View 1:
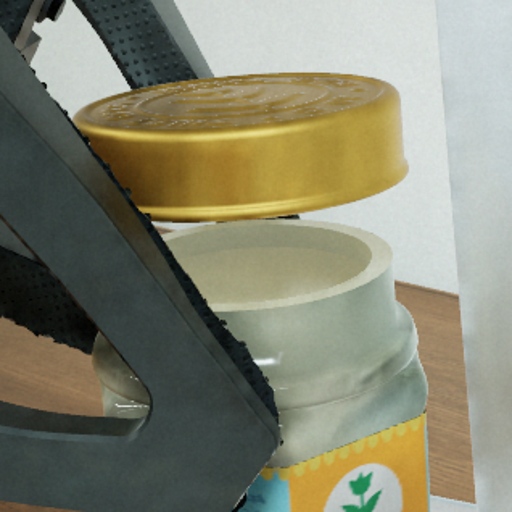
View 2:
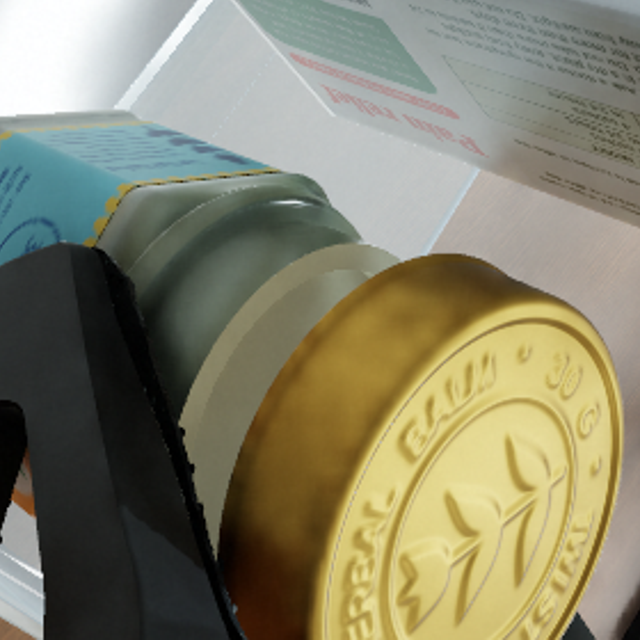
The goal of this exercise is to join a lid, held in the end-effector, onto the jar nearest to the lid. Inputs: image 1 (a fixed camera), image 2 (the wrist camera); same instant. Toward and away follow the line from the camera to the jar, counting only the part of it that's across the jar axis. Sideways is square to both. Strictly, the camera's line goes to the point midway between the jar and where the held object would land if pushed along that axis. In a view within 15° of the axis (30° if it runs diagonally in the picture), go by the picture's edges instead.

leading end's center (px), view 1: [240, 184]
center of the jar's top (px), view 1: [247, 261]
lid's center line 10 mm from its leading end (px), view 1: [234, 101]
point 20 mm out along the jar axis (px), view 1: [234, 101]
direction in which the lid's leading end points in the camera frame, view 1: [0.09, 0.97, 0.24]
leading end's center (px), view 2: [395, 474]
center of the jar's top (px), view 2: [314, 428]
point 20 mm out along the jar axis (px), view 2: [488, 527]
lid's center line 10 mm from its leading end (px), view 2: [483, 528]
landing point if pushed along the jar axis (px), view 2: [314, 429]
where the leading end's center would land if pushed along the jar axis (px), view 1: [246, 261]
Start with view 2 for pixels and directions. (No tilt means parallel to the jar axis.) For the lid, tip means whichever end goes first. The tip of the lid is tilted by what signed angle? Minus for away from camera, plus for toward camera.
-3°
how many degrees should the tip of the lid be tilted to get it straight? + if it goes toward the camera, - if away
+3°
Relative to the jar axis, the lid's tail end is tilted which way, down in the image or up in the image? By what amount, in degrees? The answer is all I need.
down, 1°
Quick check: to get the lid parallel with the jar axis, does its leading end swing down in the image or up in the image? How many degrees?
down, 1°
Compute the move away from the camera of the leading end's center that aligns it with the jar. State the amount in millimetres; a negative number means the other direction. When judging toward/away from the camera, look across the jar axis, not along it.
-0.1
